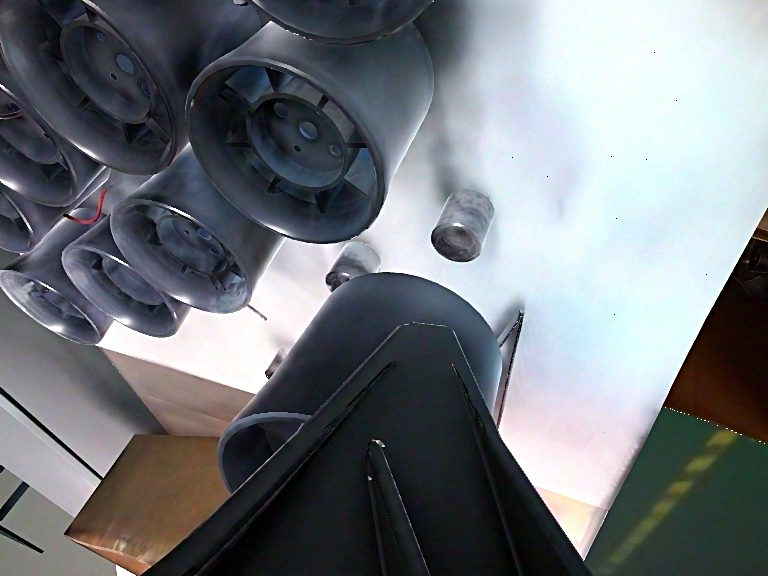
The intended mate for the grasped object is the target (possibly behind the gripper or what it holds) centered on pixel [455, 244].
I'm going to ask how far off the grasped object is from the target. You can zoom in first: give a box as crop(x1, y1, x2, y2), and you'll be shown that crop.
crop(180, 80, 560, 460)
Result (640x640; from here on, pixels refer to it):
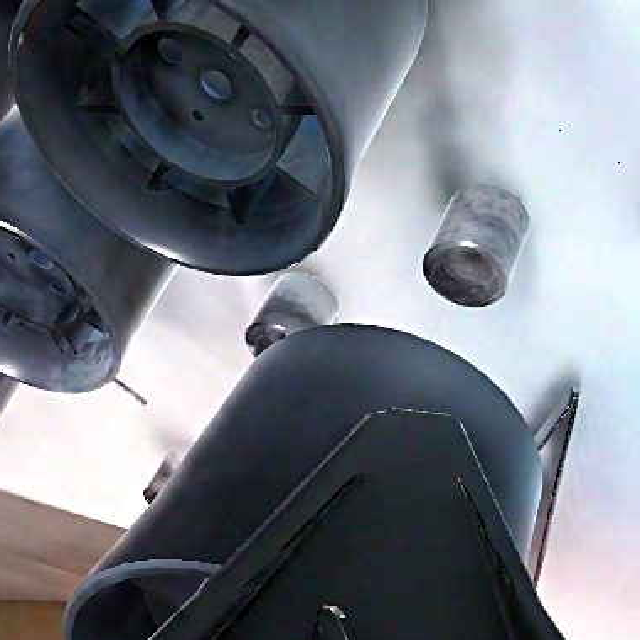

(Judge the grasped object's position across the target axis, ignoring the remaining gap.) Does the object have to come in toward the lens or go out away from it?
out

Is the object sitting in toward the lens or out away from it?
in

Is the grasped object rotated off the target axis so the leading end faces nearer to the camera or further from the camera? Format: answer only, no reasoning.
further

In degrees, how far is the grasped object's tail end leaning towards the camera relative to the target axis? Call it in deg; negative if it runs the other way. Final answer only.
11.1

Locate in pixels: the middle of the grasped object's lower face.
[382, 454]

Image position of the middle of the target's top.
[463, 276]

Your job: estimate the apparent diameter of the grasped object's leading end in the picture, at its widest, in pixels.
321 px

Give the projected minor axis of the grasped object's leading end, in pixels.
222 px

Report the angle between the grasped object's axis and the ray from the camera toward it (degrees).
46.2°

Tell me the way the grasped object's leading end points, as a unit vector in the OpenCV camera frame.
[0.32, -0.58, 0.75]

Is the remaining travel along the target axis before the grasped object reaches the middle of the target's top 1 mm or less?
no

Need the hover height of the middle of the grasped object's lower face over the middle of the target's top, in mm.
49 mm

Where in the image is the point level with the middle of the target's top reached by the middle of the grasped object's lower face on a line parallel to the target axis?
[465, 259]
